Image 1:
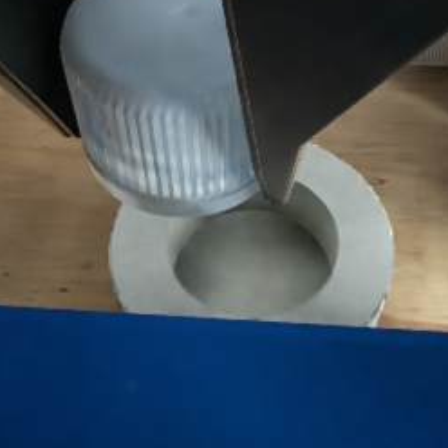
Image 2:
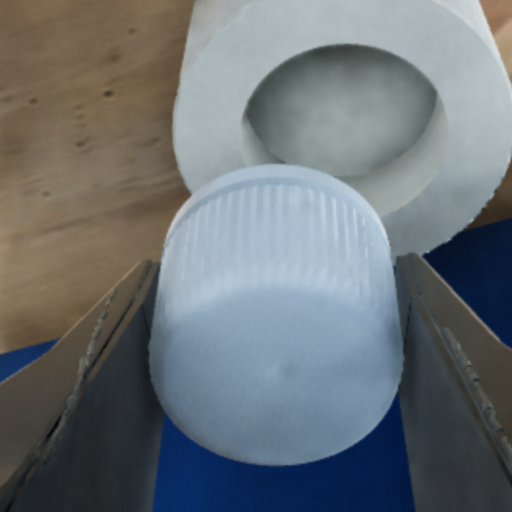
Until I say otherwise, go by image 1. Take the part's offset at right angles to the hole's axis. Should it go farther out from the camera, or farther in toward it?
Farther in toward the camera, 2.1 mm.

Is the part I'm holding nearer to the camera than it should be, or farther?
It's farther than it should be.

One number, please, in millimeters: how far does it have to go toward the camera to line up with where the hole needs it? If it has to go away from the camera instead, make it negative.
+2.1 mm

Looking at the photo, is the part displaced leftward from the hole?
Yes
